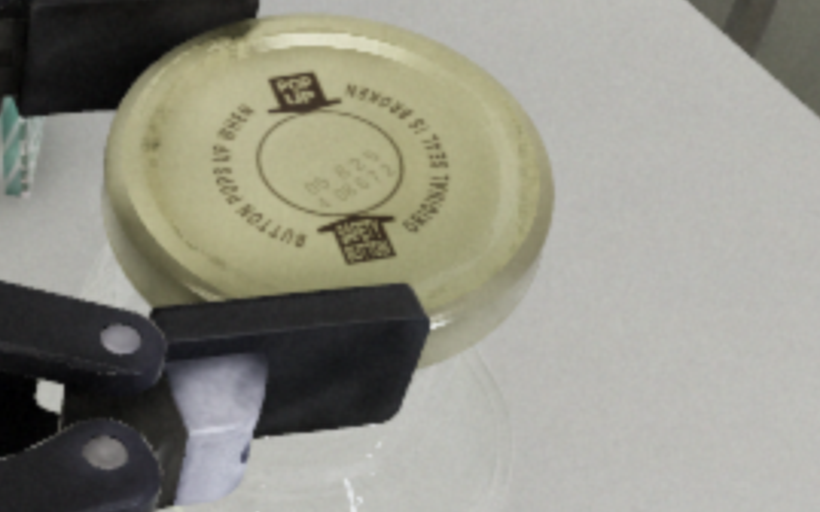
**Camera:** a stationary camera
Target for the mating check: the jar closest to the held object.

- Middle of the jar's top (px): (283, 284)
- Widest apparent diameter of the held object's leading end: 442 px
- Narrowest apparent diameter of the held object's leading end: 321 px
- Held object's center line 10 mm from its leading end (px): (330, 160)
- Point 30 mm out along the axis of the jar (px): (304, 152)
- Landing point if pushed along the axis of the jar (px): (313, 255)
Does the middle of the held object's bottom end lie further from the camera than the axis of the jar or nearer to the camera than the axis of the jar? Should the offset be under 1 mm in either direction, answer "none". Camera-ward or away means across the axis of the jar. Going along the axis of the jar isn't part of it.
Further
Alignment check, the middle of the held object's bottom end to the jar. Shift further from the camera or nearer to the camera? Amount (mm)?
7 mm nearer
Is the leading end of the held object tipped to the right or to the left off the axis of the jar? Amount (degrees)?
0°
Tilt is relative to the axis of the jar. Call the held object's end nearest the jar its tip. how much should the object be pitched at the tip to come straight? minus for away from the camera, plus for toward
-3°
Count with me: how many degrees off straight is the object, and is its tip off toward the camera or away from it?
3 degrees, toward the camera.
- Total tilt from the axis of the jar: 3°
